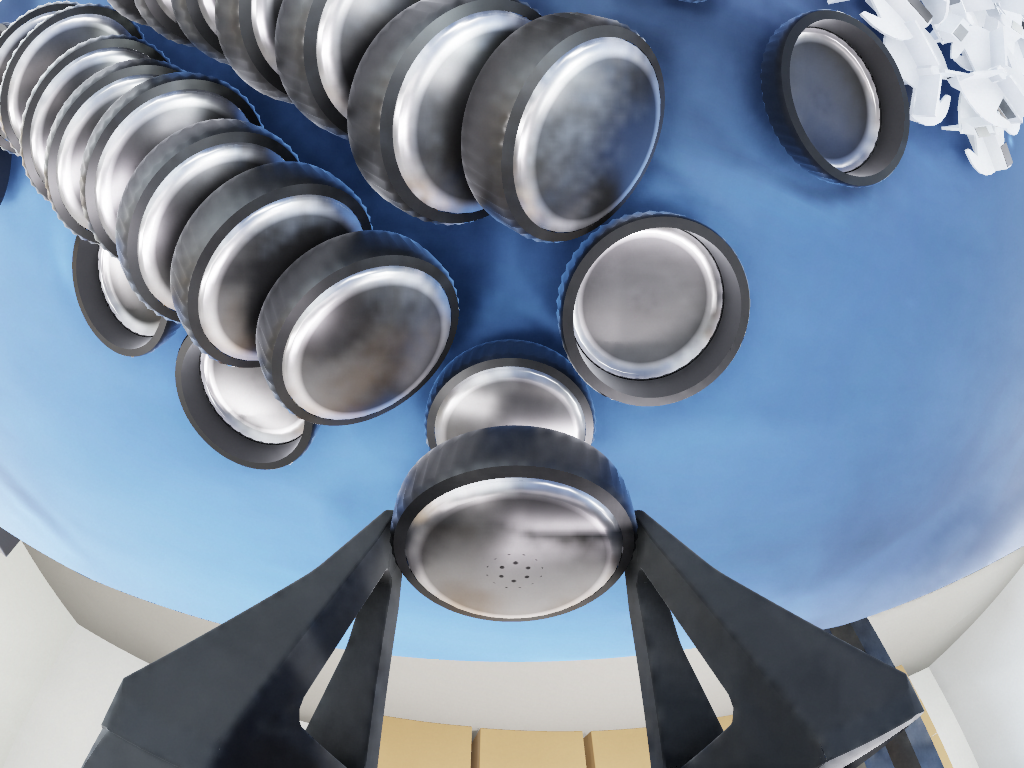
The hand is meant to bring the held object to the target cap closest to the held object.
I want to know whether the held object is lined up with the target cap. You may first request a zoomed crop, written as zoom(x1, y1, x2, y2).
zoom(320, 290, 640, 610)
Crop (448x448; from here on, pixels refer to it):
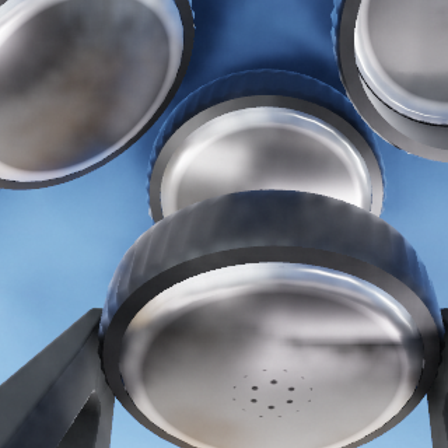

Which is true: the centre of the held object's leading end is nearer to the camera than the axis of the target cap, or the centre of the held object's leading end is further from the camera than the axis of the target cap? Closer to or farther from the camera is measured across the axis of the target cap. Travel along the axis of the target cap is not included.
Nearer
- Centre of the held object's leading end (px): (270, 322)
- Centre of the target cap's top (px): (266, 212)
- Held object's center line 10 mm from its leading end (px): (271, 365)
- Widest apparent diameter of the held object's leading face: 323 px
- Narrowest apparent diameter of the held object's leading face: 230 px
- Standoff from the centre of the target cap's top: 37.5 mm
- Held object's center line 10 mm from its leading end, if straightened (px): (271, 364)
